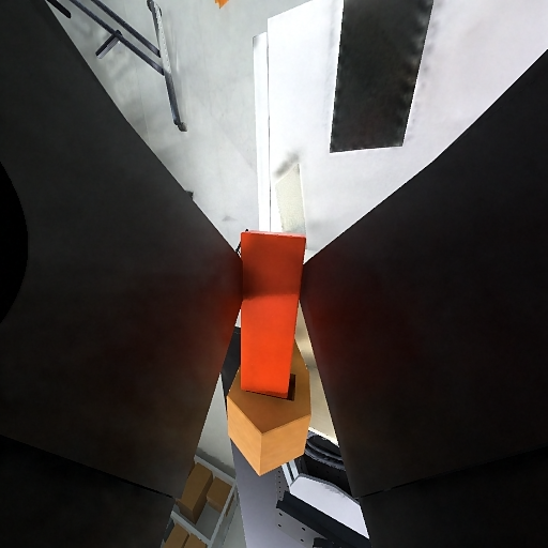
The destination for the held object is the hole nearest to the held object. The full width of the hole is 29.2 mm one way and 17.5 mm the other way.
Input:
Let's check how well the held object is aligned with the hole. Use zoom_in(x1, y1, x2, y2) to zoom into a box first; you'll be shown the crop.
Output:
zoom_in(140, 190, 400, 450)
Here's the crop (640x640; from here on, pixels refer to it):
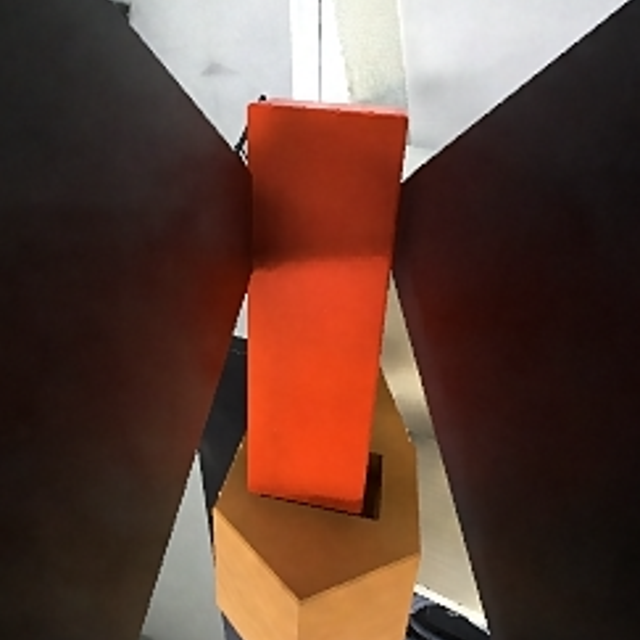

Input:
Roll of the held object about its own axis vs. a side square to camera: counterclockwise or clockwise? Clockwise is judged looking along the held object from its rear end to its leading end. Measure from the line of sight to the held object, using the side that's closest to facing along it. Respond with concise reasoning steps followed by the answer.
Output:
Across its leading end, its midline runs from (257, 463) to (363, 483)
Square to the camera, that would run from (255, 470) to (364, 476)
So it's rolled about 8° clockwise
Answer: Clockwise

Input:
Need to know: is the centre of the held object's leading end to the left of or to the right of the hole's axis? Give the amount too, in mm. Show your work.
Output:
Leading end at (309, 473), hole at (324, 473)
Gap along the axis ≈ 0.6 mm
Pushed straight in, it lands at (309, 475)
Its miss has a component of 14.4 px left
Scale that way ≈ 3.94 px/mm
Offset = 14.4 / 3.94 = 3.7 mm
Answer: Left, 3.7 mm

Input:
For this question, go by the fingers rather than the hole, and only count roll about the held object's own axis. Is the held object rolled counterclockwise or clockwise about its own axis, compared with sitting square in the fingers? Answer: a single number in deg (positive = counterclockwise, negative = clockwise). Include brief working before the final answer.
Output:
Across its leading end, its midline runs from (257, 463) to (363, 483)
Square in the fingers, that would run from (255, 471) to (363, 475)
So it's rolled about 10° clockwise
Answer: -10

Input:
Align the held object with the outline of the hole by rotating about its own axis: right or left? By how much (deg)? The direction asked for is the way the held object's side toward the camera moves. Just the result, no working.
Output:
0 degrees
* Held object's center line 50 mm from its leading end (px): (320, 299)
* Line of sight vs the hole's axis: 38 degrees
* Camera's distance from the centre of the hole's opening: 12.5 cm
